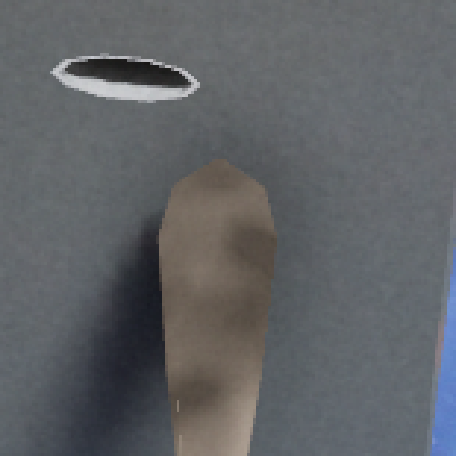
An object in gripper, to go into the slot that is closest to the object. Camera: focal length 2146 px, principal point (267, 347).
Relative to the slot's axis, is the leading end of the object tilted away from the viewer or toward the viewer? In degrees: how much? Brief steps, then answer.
If it were straight, the object would be seen about 35° from end-on
It's seen about 42° from end-on
Its rear end leans 42 - 35 = 7° away from the viewer, so its leading end points toward the viewer
So: 7 deg toward
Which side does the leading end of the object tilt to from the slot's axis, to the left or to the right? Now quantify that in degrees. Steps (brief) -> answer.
Leading end at (219, 162)
20 mm back along its center line: (215, 337)
If it were straight, that would be at (185, 309)
The difference has a component of 36.4 px to the right
At about 13.0 px/mm, that's 36.4 / 13.0 = 2.8 mm
Its rear end leans asin(2.8 / 20) = 8° that way, so its leading end points to the left
So: 8 deg left
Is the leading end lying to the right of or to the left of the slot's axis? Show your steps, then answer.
Leading end at (219, 162), slot at (125, 78)
Gap along the axis ≈ 2.9 mm
Pushed straight in, it lands at (223, 142)
Its miss has a component of 111.0 px to the right
Scale that way ≈ 11.93 px/mm
Offset = 111.0 / 11.93 = 9.3 mm
So: Right
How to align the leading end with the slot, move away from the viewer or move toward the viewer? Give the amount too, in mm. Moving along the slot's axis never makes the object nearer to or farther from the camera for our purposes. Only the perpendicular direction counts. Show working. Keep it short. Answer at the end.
Leading end at (219, 162), slot at (125, 78)
Gap along the axis ≈ 2.9 mm
Pushed straight in, it lands at (223, 142)
Its miss has a component of 36.7 px away from the viewer
Scale that way ≈ 9.89 px/mm
Offset = 36.7 / 9.89 = 3.7 mm
So: 3.7 mm toward
